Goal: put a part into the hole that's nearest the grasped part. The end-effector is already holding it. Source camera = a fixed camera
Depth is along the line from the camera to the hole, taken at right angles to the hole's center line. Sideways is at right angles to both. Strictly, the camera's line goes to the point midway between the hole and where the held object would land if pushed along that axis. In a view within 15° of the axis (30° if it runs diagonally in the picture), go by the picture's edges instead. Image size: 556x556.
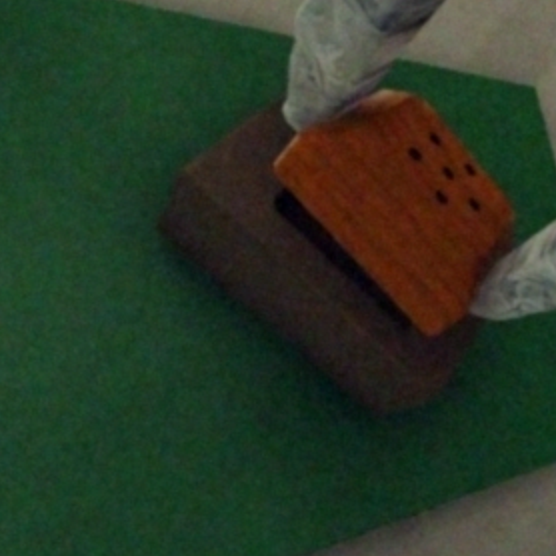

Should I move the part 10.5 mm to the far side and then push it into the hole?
Not yet. Swing the part's back end 15° to the near side, pivoting on its leading end. Roll it 5° counterclockwise, as seen from its back end. Then make that move, and guide it straight in.
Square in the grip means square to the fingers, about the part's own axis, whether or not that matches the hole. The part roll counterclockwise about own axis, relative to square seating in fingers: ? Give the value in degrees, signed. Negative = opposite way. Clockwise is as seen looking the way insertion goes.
-1
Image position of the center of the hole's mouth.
(387, 226)
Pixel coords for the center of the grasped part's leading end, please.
(390, 224)
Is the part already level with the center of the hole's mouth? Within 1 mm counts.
no
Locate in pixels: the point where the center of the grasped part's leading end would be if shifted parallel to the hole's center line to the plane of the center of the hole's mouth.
(360, 249)
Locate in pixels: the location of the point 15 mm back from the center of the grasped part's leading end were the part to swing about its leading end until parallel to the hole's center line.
(426, 194)
